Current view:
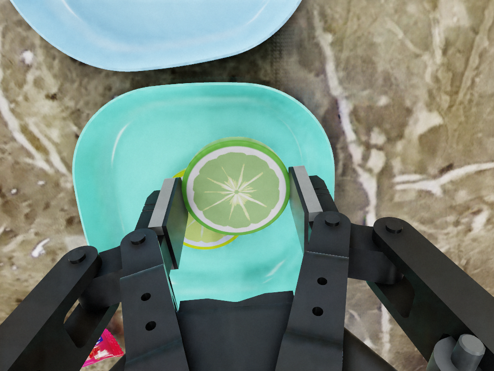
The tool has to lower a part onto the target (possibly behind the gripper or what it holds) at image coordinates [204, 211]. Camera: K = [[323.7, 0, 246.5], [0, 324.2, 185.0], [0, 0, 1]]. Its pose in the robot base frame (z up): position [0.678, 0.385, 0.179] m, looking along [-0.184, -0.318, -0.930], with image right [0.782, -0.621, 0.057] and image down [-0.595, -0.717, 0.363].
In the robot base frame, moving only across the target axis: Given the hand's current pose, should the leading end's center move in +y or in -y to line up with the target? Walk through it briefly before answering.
Move right ≈ -15.7 mm, along [0.73, -0.69, 0.00]
Move away from the camera ≈ 25.5 mm, along [-0.69, -0.73, 0.00]
y: -15.7 × -0.69 + 25.5 × -0.73 = -7.8 mm
=> -y
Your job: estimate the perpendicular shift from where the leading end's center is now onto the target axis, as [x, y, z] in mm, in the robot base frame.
[-28.9, -7.9, 0.0]
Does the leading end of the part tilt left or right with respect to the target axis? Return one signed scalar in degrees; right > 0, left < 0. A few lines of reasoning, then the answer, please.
Leading end at [236, 183]
10 mm back along its center line: [236, 194]
If it were straight, that would be at [236, 191]
The difference has a component of 0.2 px right
At about 2.2 px/mm, that's 0.2 / 2.2 = 0.1 mm
Its back end leans asin(0.1 / 10) = 1° that way, so its leading end points left
=> -1
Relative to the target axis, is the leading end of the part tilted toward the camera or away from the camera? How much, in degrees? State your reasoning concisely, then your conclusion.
Leading end at [236, 183]
10 mm back along its center line: [236, 194]
If it were straight, that would be at [236, 191]
The difference has a component of 2.8 px away from the camera
At about 2.04 px/mm, that's 2.8 / 2.04 = 1.4 mm
Its back end leans asin(1.4 / 10) = 8° that way, so its leading end points toward the camera
=> 8° toward
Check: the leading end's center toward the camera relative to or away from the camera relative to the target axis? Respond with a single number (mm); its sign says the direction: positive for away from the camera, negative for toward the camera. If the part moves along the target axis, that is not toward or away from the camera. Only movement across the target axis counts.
-25.5
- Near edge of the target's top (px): [206, 167]
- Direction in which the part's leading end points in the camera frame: [-0.05, -0.49, 0.87]
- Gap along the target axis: 20.8 mm
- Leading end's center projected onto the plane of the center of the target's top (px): [235, 169]
